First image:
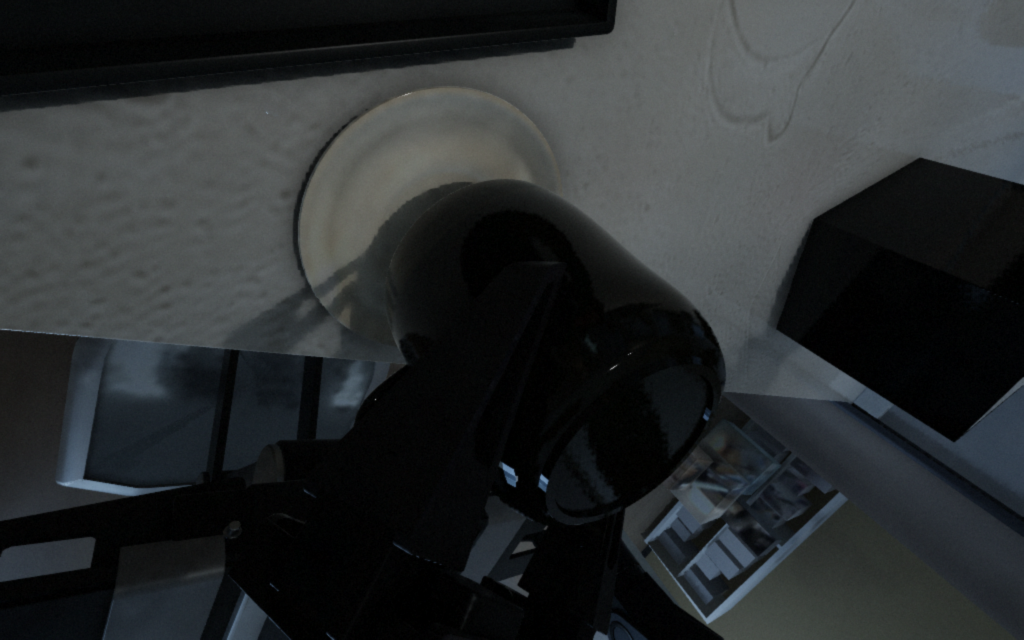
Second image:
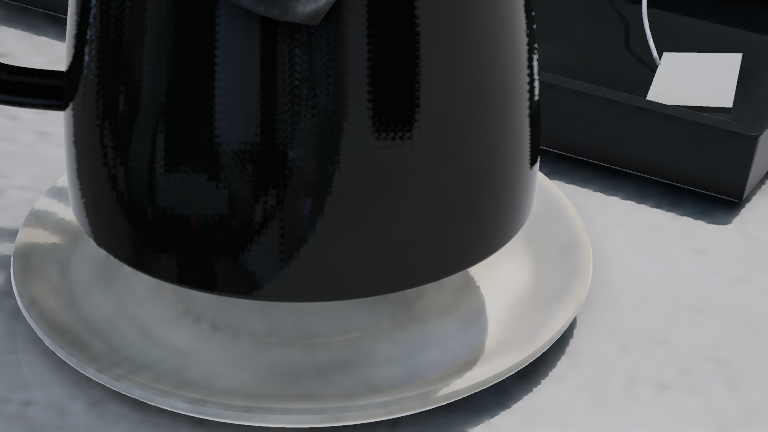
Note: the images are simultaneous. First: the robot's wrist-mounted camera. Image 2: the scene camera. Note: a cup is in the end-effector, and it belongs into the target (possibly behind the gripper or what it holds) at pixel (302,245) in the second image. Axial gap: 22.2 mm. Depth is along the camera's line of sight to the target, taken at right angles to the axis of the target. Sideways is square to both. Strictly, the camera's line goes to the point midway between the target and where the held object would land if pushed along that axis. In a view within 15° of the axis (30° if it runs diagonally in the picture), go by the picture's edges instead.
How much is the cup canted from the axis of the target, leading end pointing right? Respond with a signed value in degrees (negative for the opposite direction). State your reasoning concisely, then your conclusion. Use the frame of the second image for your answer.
Leading end at (303, 189)
30 mm back along its center line: (302, 45)
If it were straight, that would be at (301, 49)
The difference has a component of 0.3 px right
At about 5.44 px/mm, that's 0.3 / 5.44 = 0.1 mm
Its tail end leans asin(0.1 / 30) = 0° that way
Answer: 0
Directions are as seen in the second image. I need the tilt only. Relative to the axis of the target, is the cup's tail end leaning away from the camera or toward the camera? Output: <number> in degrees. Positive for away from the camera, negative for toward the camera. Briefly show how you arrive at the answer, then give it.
Leading end at (303, 189)
30 mm back along its center line: (302, 45)
If it were straight, that would be at (301, 49)
The difference has a component of 4.4 px away from the camera
At about 2.52 px/mm, that's 4.4 / 2.52 = 1.7 mm
Its tail end leans asin(1.7 / 30) = 3° that way, so its leading end points toward the camera
Answer: 3
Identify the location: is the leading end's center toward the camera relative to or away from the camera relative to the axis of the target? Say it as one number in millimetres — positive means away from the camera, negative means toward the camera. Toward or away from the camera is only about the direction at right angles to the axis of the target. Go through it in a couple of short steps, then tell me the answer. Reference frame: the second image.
The second image: leading end at (303, 189), target at (302, 245)
The first image: leading end at (491, 285), target at (449, 239)
Let g be the gap along the axis, d the offset away from the second image's camera, and s the offset to the right in the second image
s ≈ 0.3 mm
In the second image it looks 10.6 mm out along the axis: 0.85 g + 0.53 d = 10.6
In the first image it looks 25.3 mm out along the axis: 0.55 g - 0.83 d - 0.01 s = 25.3
Solving: g = 22.3 mm, d = -15.7 mm
Answer: -15.7
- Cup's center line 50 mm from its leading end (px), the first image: (553, 355)
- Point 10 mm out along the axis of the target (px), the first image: (458, 249)
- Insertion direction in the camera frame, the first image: [-0.47, -0.55, 0.68]
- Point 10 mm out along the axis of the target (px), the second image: (301, 202)
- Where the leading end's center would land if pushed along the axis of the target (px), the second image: (304, 287)
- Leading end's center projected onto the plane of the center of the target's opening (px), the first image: (469, 260)
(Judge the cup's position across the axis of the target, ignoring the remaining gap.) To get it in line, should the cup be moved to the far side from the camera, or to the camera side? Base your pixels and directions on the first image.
To the camera side, 15.6 mm.
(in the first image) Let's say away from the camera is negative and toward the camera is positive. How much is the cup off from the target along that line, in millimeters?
-15.6 mm
